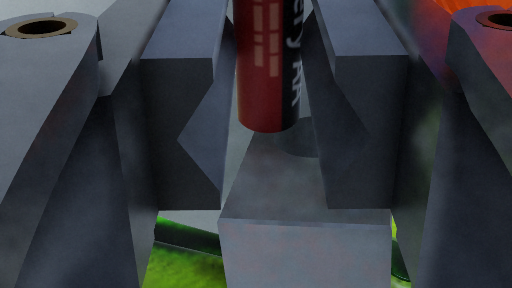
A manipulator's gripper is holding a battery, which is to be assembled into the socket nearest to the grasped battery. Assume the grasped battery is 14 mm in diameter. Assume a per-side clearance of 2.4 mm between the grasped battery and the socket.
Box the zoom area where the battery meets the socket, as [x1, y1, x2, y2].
[140, 0, 420, 280]
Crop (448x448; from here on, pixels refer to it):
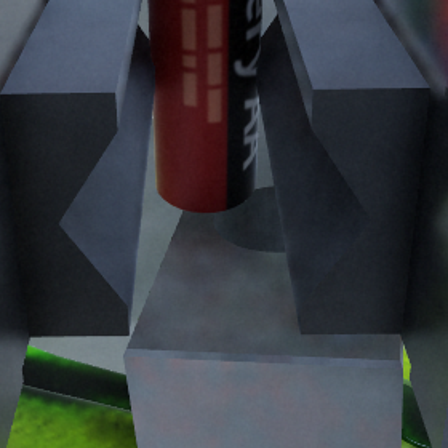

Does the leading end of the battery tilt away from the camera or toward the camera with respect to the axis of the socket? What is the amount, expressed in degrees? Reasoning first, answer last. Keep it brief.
If it were straight, the battery would be seen about 63° from end-on
It's seen about 57° from end-on
Its rear end leans 63 - 57 = 6° toward the camera, so its leading end points away from the camera
=> 6 deg away

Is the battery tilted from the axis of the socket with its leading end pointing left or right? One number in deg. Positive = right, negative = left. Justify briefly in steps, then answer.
Leading end at (205, 194)
20 mm back along its center line: (205, 64)
If it were straight, that would be at (192, 58)
The difference has a component of 12.2 px right
At about 7.73 px/mm, that's 12.2 / 7.73 = 1.6 mm
Its rear end leans asin(1.6 / 20) = 5° that way, so its leading end points left
=> -5

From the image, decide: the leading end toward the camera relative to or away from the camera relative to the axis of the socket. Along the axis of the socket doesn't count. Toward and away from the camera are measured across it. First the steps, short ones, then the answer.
Leading end at (205, 194), socket at (282, 216)
Gap along the axis ≈ 1.6 mm
Pushed straight in, it lands at (206, 204)
Its miss has a component of 17.9 px away from the camera
Scale that way ≈ 3.4 px/mm
Offset = 17.9 / 3.4 = 5.3 mm
=> Away
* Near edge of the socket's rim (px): (287, 252)
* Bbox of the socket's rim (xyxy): [213, 185, 352, 252]
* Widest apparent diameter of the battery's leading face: 96 px
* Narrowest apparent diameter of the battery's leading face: 53 px
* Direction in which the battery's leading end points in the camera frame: [0.02, 0.81, 0.58]
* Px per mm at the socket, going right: 7.4
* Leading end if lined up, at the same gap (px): (282, 206)
